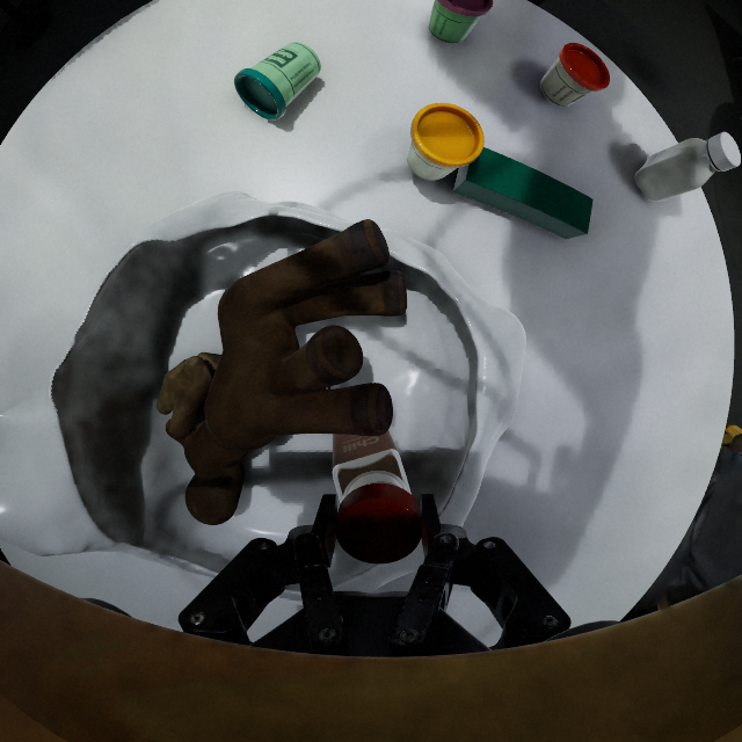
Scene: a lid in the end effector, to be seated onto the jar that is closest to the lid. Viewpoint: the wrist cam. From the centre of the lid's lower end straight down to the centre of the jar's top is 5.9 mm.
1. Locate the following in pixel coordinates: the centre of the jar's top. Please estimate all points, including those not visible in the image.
(378, 512)
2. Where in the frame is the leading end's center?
(379, 517)
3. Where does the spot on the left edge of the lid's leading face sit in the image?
(338, 521)
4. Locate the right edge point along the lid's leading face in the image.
(420, 511)
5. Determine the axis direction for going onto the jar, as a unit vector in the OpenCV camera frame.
[-0.09, -0.16, 0.98]
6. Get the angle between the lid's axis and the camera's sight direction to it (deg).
36
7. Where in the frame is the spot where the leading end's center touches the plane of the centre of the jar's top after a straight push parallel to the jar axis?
(378, 511)
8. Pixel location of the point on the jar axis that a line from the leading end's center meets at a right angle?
(379, 517)
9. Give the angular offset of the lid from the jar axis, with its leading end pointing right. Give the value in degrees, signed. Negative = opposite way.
+8
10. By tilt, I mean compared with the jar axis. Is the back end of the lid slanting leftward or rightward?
It slants leftward.
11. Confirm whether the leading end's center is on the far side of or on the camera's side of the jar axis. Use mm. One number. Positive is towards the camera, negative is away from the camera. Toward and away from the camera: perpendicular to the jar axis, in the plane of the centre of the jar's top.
0
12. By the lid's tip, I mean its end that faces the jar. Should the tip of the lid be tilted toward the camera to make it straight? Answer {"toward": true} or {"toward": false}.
{"toward": false}
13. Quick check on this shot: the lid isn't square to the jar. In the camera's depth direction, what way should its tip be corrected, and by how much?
Away from the camera, 3°
